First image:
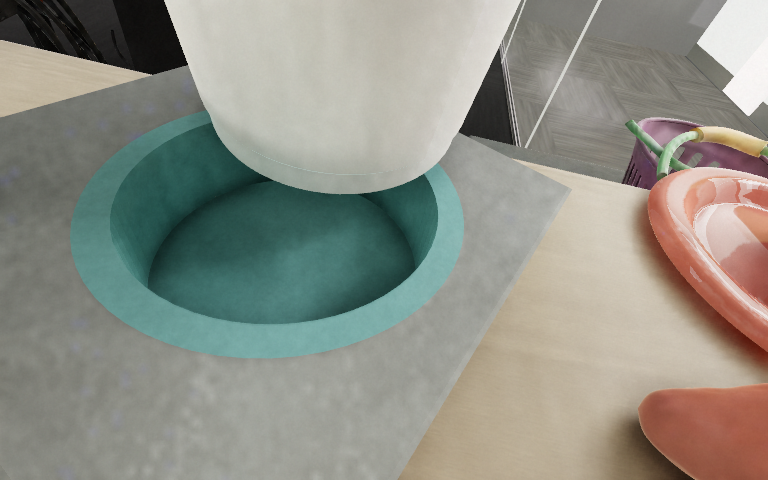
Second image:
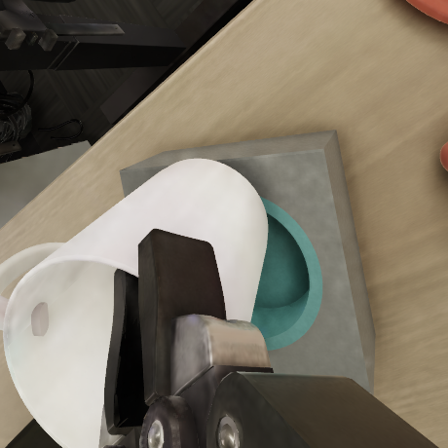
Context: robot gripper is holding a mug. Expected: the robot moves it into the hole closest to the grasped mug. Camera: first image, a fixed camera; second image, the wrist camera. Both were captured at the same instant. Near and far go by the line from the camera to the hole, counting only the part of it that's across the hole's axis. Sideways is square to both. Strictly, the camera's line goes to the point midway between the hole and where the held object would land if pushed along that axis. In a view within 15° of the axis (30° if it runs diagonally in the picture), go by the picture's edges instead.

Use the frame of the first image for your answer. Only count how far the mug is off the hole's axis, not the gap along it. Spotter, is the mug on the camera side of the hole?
No
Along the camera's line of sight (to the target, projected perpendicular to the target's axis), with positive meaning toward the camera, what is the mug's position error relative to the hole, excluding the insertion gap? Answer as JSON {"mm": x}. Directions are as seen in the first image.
{"mm": -29.2}
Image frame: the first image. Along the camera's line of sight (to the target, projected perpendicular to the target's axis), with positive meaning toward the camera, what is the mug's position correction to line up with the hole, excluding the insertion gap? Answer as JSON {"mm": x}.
{"mm": 29.2}
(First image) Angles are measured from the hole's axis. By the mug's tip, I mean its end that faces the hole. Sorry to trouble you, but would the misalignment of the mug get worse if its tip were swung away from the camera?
Yes
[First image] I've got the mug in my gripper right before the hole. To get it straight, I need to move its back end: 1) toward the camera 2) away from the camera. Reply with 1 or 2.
2
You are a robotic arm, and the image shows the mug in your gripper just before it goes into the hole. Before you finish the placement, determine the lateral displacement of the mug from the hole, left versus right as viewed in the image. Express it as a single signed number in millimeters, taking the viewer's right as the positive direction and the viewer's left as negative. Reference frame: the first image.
+11.2 mm
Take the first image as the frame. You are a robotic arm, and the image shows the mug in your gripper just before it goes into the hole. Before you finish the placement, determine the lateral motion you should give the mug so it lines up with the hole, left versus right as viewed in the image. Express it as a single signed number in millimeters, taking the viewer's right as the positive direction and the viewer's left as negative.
-11.2 mm
